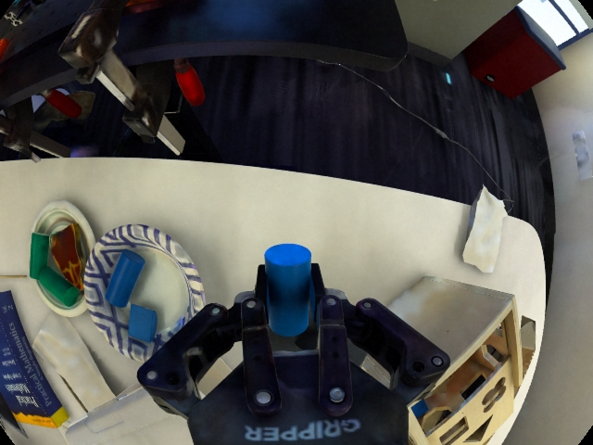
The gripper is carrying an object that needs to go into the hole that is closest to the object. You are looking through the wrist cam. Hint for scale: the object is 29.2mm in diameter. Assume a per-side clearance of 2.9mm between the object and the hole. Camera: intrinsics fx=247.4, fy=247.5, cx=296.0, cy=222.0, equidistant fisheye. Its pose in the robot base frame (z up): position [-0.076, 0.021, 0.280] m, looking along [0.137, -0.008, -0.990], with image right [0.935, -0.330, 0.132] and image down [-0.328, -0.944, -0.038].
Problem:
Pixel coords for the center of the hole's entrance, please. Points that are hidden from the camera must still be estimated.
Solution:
[314, 334]

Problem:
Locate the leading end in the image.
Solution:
[288, 322]

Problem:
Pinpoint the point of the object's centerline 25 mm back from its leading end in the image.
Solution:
[288, 297]

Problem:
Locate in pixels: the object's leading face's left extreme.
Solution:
[269, 321]

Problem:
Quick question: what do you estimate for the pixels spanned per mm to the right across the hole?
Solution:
1.3

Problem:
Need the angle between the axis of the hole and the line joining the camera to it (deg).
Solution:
37

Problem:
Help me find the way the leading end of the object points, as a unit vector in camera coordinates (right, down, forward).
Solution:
[-0.01, 0.93, 0.36]

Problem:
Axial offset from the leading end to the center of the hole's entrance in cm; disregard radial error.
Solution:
1.6 cm

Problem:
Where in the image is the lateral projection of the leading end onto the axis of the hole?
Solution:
[315, 321]

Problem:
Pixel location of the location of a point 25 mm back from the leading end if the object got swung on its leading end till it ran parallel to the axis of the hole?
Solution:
[288, 299]

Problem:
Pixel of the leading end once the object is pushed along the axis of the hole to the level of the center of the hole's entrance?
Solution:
[289, 335]

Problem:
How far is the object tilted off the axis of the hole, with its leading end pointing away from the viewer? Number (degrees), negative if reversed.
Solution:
-6

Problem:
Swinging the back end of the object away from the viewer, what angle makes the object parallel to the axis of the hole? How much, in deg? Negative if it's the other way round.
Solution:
-6

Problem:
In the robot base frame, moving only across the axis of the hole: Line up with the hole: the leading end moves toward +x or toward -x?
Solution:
+x

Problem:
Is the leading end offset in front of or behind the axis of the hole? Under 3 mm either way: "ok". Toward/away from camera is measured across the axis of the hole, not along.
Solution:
ok

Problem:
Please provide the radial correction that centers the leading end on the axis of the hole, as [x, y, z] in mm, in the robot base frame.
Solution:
[18.9, -6.3, 2.0]

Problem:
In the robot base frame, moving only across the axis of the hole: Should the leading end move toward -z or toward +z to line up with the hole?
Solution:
+z

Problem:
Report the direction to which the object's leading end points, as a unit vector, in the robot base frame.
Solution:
[-0.26, -0.88, -0.40]

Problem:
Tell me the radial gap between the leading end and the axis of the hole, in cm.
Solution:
2.0
